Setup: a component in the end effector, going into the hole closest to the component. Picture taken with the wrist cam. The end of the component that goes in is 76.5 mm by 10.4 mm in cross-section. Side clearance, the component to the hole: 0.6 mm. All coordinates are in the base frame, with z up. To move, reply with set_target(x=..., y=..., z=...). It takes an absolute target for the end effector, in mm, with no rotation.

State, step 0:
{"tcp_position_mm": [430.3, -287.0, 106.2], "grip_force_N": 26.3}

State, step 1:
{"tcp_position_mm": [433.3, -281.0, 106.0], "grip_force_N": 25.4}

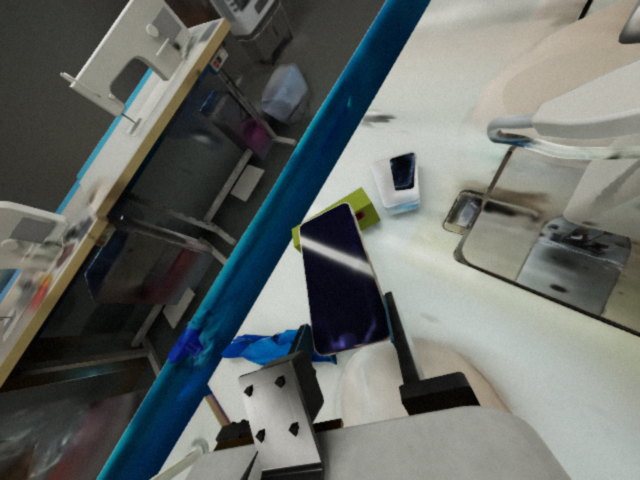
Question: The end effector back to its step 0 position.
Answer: set_target(x=430.3, y=-287.0, z=106.2)
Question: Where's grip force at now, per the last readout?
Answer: 25.4 N
